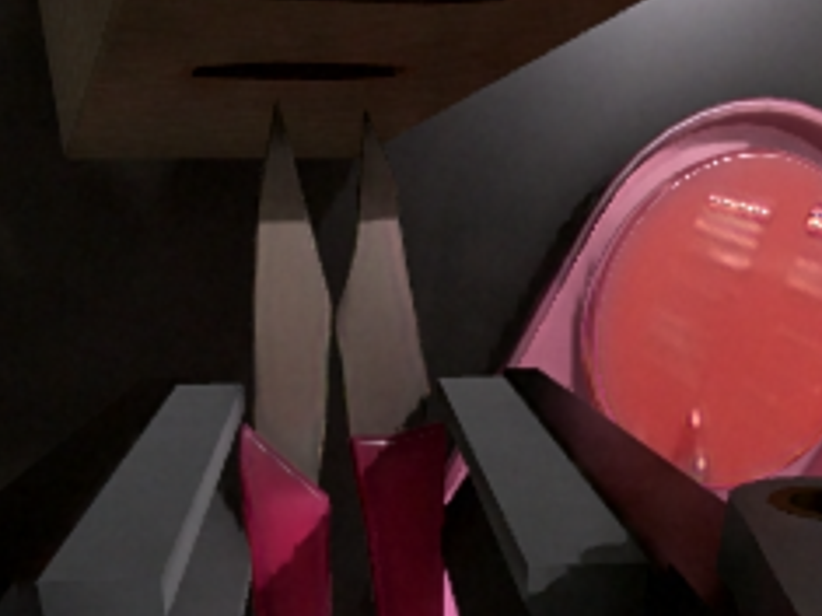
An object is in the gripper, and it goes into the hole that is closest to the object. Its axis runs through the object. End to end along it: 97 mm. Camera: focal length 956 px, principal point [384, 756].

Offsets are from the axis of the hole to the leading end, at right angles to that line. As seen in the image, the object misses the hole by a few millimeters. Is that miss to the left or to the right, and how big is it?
To the right, 1.7 mm
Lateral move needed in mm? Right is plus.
-1.7 mm
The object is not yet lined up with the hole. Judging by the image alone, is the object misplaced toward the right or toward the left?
Toward the right
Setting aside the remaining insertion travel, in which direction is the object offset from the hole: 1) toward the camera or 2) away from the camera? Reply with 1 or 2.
1
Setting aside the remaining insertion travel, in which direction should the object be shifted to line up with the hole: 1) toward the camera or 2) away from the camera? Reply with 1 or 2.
2
